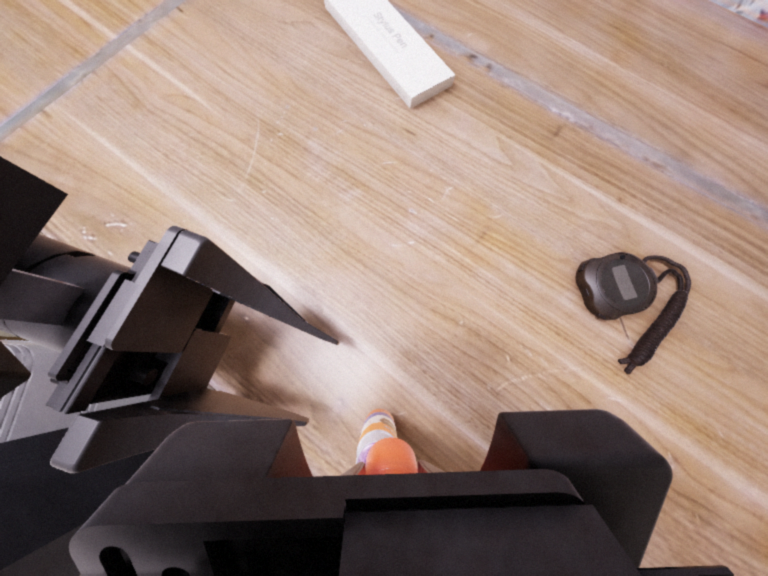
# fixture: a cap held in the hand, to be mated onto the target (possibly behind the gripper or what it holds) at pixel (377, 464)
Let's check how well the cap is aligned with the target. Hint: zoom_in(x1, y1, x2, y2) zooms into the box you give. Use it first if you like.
zoom_in(350, 400, 470, 520)
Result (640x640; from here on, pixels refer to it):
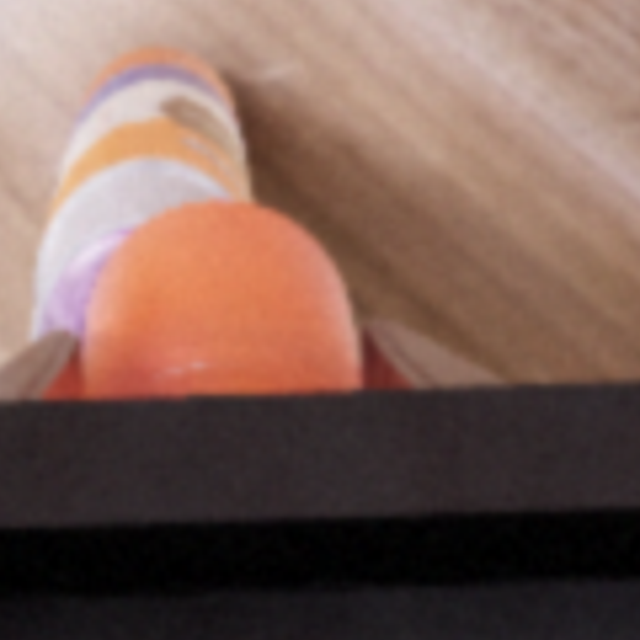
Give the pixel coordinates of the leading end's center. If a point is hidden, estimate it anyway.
x=218, y=332
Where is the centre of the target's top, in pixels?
x=147, y=346
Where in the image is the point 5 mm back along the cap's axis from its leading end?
x=219, y=363
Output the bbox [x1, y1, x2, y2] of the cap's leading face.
[84, 198, 351, 467]
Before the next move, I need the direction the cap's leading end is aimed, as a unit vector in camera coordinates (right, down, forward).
[0.00, 0.01, 1.00]
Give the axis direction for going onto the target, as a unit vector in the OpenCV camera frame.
[-0.01, 0.23, 0.97]
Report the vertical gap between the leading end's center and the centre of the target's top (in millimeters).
4.7 mm
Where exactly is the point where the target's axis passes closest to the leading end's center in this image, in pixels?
x=146, y=363
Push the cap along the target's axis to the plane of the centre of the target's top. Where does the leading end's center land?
x=216, y=316
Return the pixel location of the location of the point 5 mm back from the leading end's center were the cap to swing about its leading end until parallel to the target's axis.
x=219, y=351
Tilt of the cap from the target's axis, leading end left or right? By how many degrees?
0°
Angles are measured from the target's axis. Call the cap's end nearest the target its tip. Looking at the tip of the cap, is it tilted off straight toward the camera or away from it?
Toward
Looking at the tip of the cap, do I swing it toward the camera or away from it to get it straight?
Away
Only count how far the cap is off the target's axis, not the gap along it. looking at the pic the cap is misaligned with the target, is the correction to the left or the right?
to the left
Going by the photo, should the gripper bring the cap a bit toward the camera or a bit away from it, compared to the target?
A bit away from the camera, 2.6 mm.
